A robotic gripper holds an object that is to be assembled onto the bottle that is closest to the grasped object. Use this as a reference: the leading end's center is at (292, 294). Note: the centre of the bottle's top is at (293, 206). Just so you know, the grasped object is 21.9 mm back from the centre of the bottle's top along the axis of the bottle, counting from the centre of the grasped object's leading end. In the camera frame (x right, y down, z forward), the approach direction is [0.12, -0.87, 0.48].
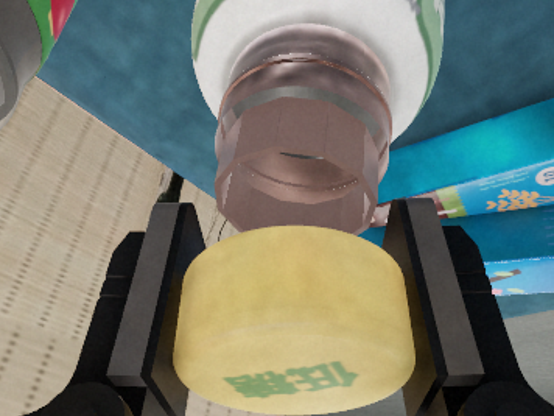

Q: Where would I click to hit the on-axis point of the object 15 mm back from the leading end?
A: (293, 370)
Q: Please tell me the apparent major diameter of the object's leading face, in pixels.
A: 220 px
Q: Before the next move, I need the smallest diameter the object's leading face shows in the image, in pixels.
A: 118 px
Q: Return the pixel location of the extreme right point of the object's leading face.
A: (400, 298)
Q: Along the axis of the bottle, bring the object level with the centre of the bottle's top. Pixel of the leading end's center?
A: (304, 201)
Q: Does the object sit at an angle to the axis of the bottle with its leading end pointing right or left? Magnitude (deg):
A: Left, 6 deg
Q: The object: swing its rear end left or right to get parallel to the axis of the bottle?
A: Left
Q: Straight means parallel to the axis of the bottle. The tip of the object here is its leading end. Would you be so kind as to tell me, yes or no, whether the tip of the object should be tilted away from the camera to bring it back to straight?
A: No
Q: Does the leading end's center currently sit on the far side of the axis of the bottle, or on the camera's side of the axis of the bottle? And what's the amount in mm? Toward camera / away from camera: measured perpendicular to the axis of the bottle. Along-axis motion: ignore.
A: Camera's side, 2.0 mm
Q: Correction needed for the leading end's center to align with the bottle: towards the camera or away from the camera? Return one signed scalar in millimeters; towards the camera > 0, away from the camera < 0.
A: -2.0
